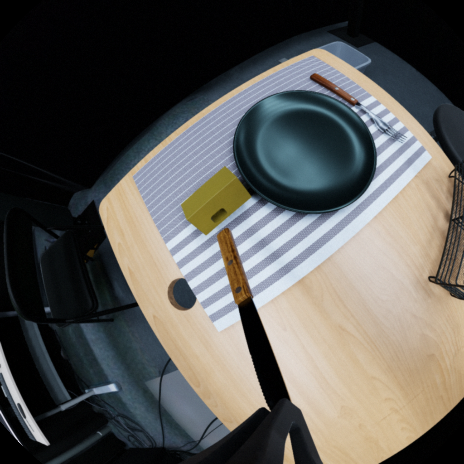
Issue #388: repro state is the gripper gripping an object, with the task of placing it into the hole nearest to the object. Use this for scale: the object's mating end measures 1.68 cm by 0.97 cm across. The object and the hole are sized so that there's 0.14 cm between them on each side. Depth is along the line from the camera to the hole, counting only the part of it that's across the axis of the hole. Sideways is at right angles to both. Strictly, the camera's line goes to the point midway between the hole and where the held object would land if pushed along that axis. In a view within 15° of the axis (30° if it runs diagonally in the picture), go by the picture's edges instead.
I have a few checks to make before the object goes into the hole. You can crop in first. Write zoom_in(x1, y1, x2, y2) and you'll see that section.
zoom_in(180, 170, 280, 270)
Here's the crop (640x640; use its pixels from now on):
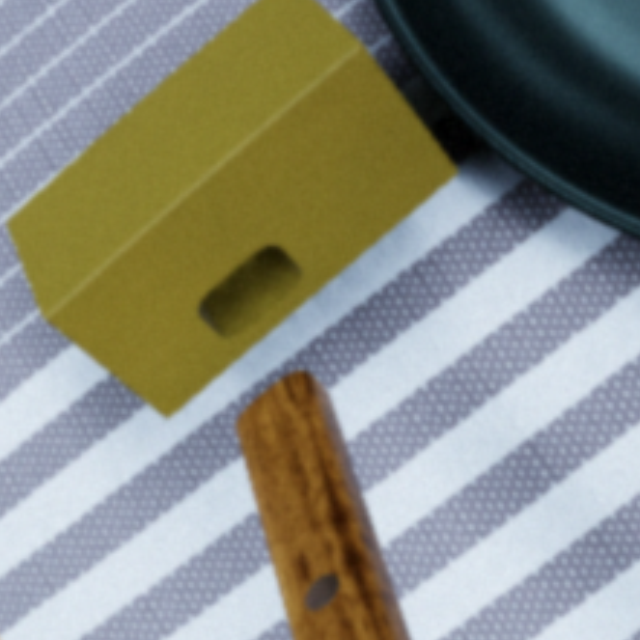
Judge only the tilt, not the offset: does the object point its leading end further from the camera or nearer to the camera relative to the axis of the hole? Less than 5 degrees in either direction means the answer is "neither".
further
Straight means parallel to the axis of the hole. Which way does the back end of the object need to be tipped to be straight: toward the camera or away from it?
The back end needs to be tipped away from the camera.
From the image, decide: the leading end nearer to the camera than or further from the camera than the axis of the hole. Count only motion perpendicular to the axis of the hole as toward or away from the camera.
further
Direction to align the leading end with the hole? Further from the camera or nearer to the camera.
nearer
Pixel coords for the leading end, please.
[279, 402]
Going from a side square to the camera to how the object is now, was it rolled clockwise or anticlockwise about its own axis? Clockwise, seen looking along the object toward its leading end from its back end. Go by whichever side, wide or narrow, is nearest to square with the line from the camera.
anticlockwise
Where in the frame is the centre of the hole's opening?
[250, 292]
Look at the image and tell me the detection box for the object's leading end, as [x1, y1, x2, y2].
[240, 368, 318, 434]
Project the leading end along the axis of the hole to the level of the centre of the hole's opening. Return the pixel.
[238, 333]
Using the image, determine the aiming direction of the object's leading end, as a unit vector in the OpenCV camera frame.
[-0.19, -0.51, 0.84]
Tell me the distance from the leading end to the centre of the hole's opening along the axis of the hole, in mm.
22 mm
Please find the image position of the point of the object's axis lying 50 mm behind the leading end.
[335, 579]
